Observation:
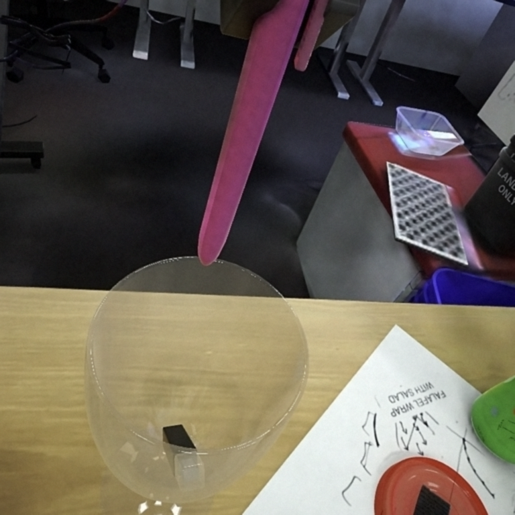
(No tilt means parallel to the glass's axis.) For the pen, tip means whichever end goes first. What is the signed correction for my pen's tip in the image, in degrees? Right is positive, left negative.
2°

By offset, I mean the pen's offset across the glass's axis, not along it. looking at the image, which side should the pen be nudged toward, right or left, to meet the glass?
right

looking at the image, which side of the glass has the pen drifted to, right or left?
left

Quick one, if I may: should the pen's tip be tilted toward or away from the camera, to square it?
Toward

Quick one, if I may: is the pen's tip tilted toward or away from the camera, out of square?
Away

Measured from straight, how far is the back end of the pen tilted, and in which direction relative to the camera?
5°, toward the camera

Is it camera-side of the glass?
No.

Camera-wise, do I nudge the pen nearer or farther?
nearer

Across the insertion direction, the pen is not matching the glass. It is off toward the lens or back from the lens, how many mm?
Back from the lens, 31.6 mm.
